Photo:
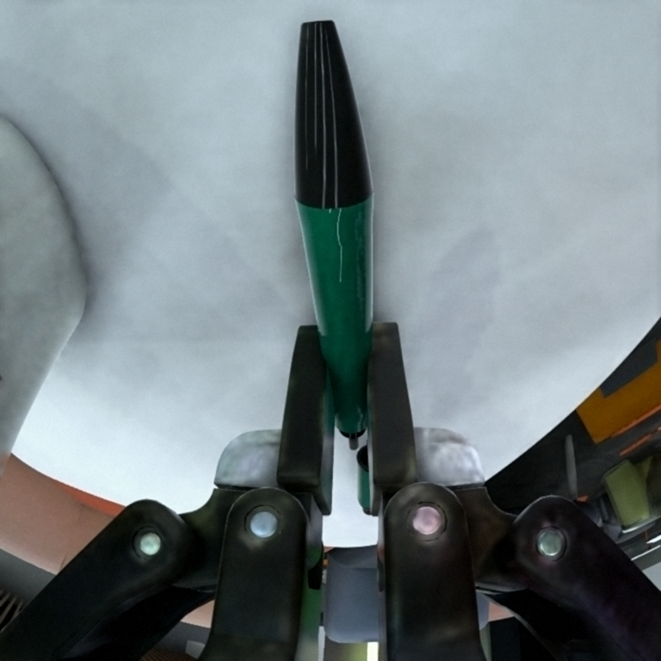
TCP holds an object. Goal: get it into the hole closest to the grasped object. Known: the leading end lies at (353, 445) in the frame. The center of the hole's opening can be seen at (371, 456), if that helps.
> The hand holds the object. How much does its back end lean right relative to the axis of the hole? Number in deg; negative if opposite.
0

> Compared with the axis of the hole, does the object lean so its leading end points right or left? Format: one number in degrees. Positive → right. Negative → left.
0

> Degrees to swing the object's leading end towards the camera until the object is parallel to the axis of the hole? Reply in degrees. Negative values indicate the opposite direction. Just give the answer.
+10

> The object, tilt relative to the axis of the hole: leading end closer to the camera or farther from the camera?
farther
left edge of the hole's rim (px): (359, 456)
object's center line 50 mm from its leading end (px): (347, 355)

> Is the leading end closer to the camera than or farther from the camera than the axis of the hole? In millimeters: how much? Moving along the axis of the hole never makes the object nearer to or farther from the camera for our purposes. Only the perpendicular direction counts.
closer, 3 mm

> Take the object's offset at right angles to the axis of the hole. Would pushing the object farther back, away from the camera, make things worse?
No
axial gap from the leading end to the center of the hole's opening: 13 mm
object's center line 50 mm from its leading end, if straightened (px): (347, 326)
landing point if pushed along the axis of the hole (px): (354, 465)
